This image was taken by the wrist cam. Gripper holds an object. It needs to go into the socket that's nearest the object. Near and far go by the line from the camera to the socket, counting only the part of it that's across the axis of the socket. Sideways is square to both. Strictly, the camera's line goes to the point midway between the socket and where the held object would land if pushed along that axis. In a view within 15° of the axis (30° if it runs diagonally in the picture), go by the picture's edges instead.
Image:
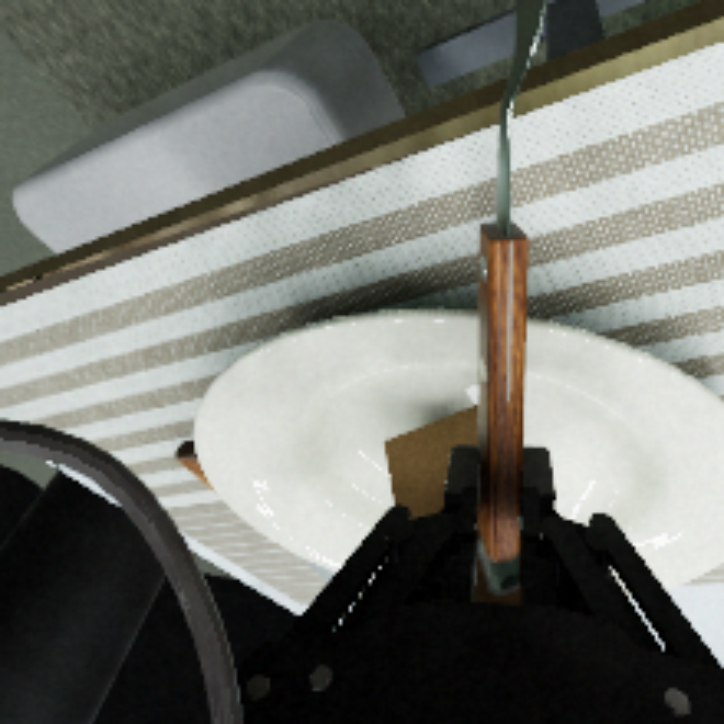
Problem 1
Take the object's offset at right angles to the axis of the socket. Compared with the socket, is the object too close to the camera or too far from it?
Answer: Too far

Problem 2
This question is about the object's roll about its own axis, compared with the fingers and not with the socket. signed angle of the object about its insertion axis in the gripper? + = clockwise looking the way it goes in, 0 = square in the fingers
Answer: -16°

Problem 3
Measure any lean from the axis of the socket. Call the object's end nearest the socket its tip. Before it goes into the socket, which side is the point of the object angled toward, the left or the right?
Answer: It's angled toward the left.

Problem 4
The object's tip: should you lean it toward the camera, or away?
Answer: away

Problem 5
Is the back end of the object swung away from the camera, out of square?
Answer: Yes
